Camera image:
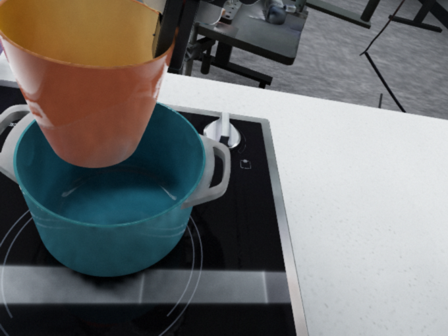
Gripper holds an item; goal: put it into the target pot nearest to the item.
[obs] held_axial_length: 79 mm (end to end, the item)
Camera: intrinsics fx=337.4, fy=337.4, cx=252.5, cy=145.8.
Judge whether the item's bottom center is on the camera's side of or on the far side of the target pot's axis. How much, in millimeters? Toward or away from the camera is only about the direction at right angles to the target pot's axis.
Far side, 5.0 mm
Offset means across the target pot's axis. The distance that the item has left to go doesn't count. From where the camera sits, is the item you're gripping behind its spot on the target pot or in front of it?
Behind
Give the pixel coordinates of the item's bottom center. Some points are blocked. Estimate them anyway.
(96, 139)
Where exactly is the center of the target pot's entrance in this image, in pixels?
(118, 148)
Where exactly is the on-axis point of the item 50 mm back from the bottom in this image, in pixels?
(94, 72)
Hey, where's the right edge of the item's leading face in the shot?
(138, 138)
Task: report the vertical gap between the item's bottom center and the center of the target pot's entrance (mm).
4.3 mm
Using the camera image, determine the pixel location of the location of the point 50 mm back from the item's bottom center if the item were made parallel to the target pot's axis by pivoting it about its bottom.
(91, 74)
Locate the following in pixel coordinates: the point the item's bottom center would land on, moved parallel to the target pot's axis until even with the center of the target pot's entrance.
(97, 144)
